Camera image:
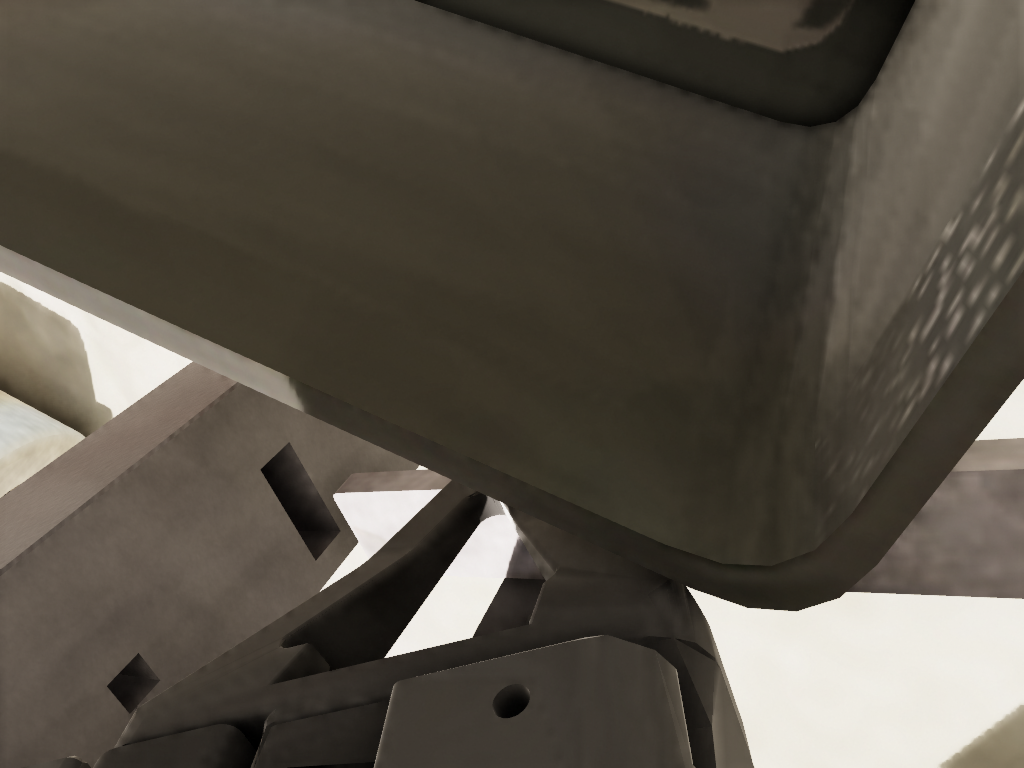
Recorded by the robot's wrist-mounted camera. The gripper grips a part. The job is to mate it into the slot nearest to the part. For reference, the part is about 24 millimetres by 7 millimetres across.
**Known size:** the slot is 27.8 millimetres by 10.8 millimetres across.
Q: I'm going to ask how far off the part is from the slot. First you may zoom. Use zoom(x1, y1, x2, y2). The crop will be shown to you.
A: zoom(220, 330, 570, 680)
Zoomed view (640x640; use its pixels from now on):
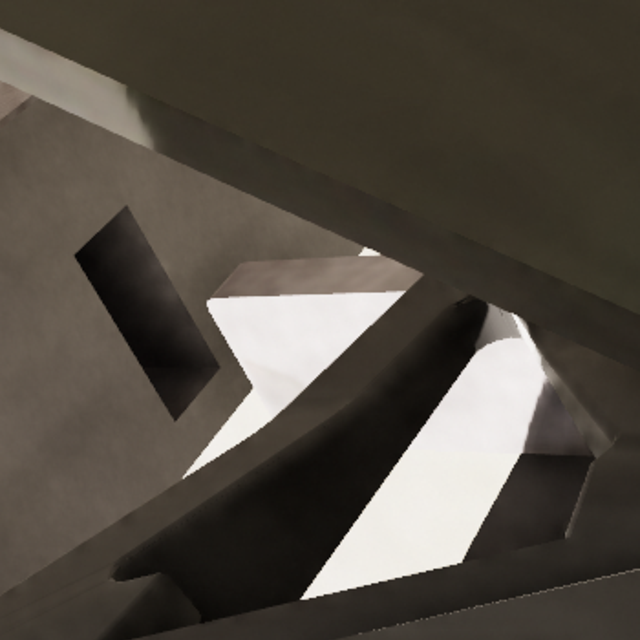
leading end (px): [261, 354]
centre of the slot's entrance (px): [151, 314]
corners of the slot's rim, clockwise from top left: [73, 255], [126, 204], [220, 367], [175, 422]
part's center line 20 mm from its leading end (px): [386, 354]
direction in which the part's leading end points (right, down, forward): [-0.85, 0.10, 0.52]
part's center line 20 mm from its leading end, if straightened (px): [388, 353]

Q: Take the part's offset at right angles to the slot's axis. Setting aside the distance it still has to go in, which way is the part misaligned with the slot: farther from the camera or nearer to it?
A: Farther

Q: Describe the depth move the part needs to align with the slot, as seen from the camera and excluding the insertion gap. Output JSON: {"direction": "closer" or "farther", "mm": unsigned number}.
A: {"direction": "closer", "mm": 2}

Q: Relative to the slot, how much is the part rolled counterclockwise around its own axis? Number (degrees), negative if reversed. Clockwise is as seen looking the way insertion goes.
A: +1
